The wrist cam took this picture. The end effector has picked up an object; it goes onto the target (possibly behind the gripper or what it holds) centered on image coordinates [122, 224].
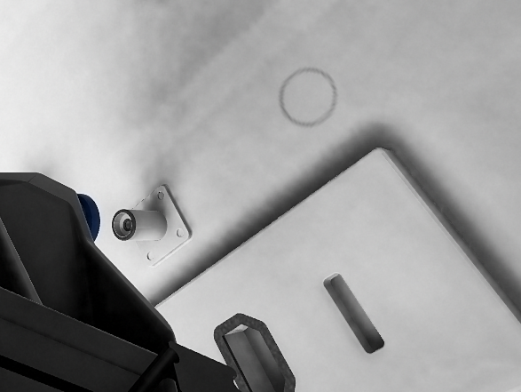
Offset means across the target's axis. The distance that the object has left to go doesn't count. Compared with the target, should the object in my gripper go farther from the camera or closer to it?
It should go closer to the camera.
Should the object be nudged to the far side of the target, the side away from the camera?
No
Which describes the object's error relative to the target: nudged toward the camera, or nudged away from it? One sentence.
It's nudged away from the camera.
